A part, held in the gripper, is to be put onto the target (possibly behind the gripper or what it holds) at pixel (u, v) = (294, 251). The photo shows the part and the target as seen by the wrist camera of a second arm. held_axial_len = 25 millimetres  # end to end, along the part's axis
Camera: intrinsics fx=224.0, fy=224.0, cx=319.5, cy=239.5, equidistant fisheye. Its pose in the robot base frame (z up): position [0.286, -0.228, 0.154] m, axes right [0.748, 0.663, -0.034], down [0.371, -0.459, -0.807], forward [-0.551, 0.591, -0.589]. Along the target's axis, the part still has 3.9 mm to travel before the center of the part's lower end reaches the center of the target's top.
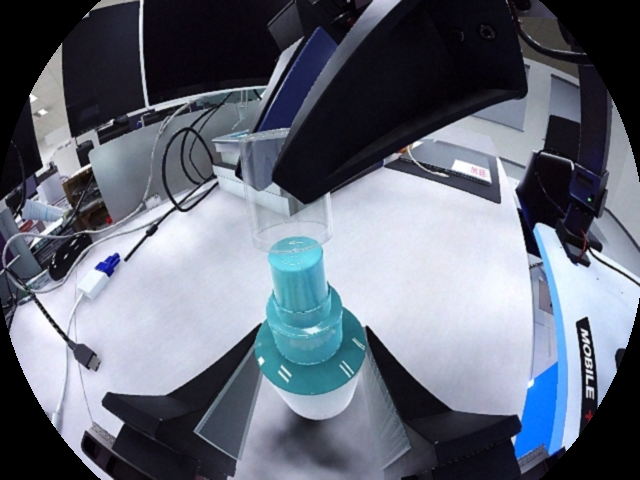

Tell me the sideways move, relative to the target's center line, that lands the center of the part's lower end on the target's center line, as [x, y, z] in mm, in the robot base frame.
[1.4, -1.0, 0.0]
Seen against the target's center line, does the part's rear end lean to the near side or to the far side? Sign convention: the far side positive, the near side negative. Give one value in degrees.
12
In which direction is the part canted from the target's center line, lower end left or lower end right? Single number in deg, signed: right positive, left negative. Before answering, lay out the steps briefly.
Lower end at (292, 235)
20 mm back along its center line: (283, 154)
If it were straight, that would be at (283, 157)
The difference has a component of 0.3 px left
At about 4.55 px/mm, that's 0.3 / 4.55 = 0.1 mm
Its rear end leans asin(0.1 / 20) = 0° that way
=> 0
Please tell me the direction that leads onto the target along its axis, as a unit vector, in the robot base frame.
[0.00, 0.00, -1.00]
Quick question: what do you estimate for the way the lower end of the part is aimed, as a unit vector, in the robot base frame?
[0.17, -0.13, -0.98]
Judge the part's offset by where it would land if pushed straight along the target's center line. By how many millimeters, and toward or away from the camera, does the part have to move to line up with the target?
1.7 mm toward the camera.
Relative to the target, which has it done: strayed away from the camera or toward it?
away
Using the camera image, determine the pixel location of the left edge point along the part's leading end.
(252, 240)
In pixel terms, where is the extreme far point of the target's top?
(292, 235)
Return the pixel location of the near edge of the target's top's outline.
(297, 270)
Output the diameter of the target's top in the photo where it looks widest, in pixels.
56 px
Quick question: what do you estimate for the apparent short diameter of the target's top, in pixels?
35 px
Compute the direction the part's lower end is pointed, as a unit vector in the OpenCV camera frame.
[0.07, 0.91, 0.40]
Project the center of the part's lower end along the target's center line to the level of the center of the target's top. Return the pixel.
(294, 247)
